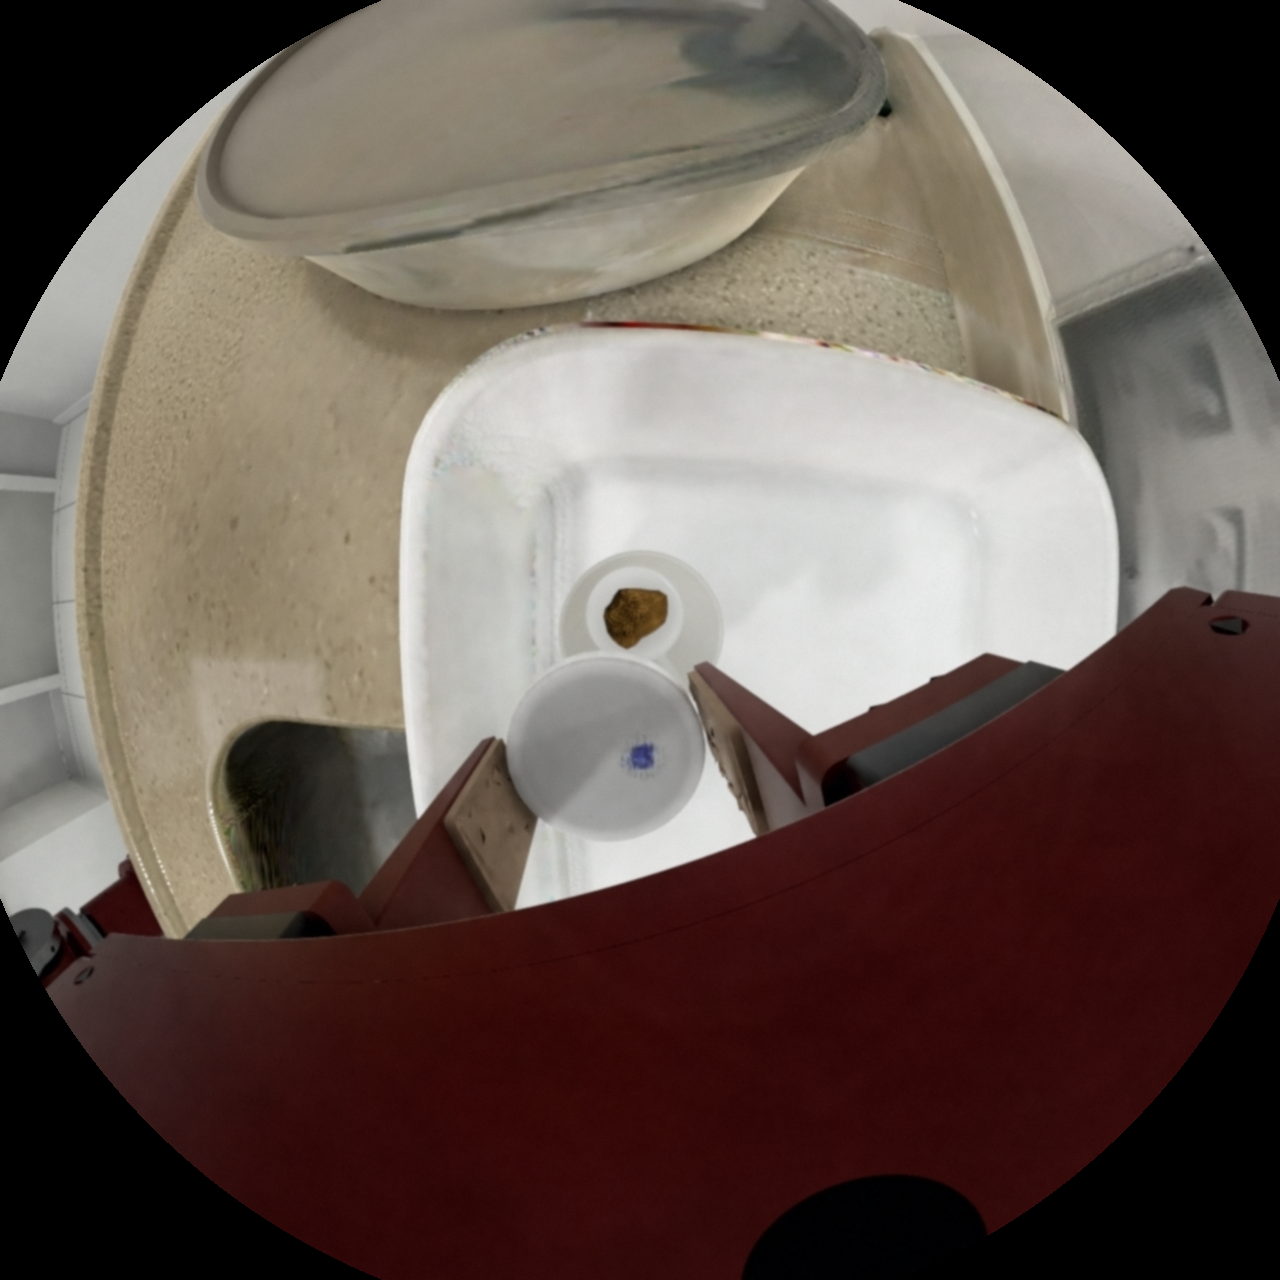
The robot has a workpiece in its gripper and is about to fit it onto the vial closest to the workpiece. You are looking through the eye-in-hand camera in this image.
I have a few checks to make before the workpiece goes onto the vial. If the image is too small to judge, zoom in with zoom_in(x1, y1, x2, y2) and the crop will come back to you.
zoom_in(340, 360, 920, 940)
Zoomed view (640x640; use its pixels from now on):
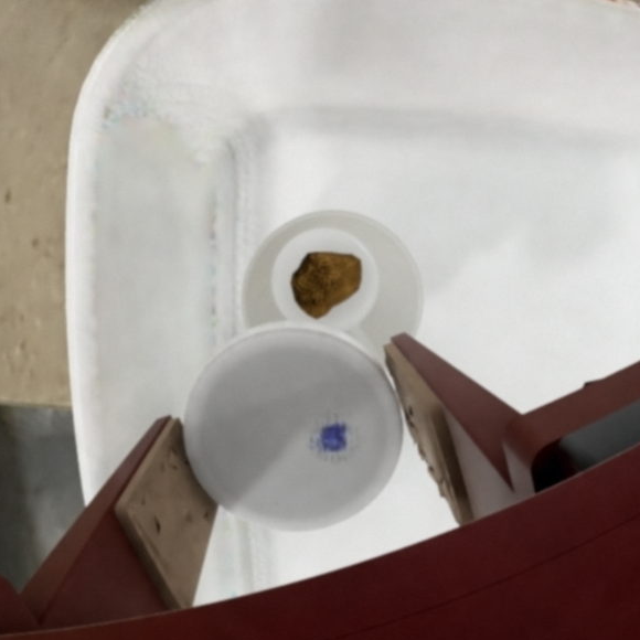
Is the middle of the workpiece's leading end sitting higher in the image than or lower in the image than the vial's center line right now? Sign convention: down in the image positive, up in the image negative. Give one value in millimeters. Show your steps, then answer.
Leading end at [293, 423], vial at [333, 302]
Gap along the axis ≈ 8.0 mm
Pushed straight on, it lands at [294, 410]
Its miss has a component of 108.4 px down in the image
Scale that way ≈ 4.47 px/mm
Offset = 108.4 / 4.47 = 24.3 mm
Answer: 24.3
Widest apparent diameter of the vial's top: 184 px
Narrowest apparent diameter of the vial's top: 179 px
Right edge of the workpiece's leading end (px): [397, 421]
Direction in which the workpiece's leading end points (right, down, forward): [-0.05, -0.13, 0.99]
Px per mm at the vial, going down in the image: 4.6
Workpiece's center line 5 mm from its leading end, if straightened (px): [293, 431]
